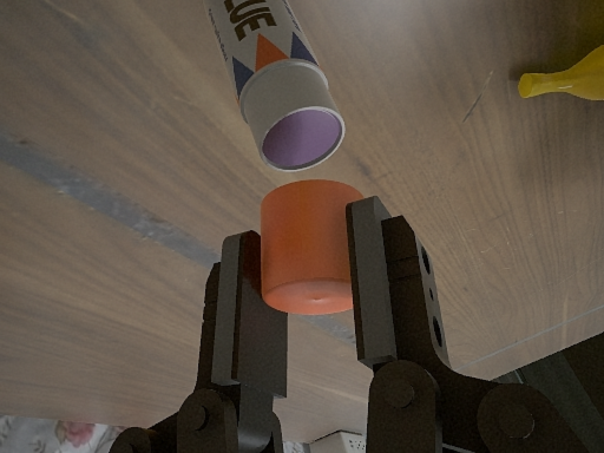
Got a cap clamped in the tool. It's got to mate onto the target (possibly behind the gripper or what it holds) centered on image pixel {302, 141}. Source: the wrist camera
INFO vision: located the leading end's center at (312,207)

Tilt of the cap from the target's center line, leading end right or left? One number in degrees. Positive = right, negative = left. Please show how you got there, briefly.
Leading end at (312,207)
20 mm back along its center line: (316,279)
If it were straight, that would be at (338,272)
The difference has a component of 23.7 px left
At about 4.17 px/mm, that's 23.7 / 4.17 = 5.7 mm
Its back end leans asin(5.7 / 20) = 17° that way, so its leading end points right
=> 17
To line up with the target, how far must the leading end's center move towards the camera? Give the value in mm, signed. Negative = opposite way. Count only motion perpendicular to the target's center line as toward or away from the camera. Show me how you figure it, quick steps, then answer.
Leading end at (312,207), target at (302,141)
Gap along the axis ≈ 19.8 mm
Pushed straight on, it lands at (290,152)
Its miss has a component of 5.2 px away from the camera
Scale that way ≈ 2.35 px/mm
Offset = 5.2 / 2.35 = 2.2 mm
=> 2.2
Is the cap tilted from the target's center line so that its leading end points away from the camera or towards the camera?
Towards
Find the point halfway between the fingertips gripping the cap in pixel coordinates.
(314,256)
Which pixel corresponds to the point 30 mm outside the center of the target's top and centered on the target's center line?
(339,228)
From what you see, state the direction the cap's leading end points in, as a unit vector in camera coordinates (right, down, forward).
[-0.03, -0.89, 0.46]
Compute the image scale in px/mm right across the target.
3.6
